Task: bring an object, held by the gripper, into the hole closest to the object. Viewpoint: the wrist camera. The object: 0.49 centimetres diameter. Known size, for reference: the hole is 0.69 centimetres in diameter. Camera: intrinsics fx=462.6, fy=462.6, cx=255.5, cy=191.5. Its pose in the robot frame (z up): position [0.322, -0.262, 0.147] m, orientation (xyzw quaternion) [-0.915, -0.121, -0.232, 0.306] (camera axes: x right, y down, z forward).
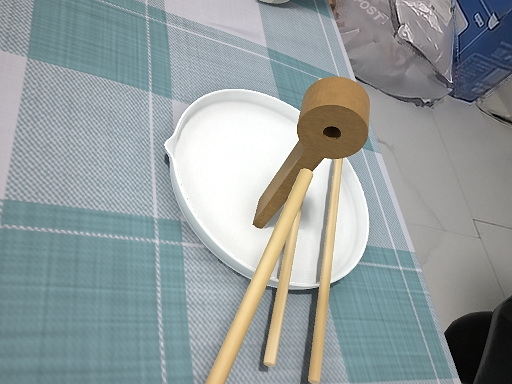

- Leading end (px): (307,172)
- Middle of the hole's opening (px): (331,133)
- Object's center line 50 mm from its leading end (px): (250,303)
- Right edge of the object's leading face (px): (314,174)
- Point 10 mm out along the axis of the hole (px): (329,150)
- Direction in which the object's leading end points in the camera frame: [0.39, -0.80, 0.45]
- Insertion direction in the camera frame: [0.20, -0.73, 0.66]
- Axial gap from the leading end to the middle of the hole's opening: 26 mm
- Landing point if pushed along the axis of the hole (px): (315,124)
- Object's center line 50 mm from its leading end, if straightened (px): (284,298)

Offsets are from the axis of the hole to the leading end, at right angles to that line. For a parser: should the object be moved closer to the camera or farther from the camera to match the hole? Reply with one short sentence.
It should be moved farther from the camera.

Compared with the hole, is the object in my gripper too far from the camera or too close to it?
It's too close to the camera.

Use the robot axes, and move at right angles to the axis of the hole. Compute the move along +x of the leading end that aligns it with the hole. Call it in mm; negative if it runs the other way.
7

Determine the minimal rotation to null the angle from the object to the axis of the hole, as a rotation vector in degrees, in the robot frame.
[-16, 2, 4]

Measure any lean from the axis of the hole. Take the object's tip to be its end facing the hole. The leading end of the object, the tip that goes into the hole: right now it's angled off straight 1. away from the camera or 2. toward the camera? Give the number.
2

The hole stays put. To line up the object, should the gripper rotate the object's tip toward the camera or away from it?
Rotate the tip 13° away from the camera.

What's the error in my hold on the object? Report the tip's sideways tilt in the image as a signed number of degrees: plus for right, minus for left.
12°

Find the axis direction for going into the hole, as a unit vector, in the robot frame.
[0.14, 0.99, 0.00]

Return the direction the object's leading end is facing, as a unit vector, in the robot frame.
[0.20, 0.94, 0.29]
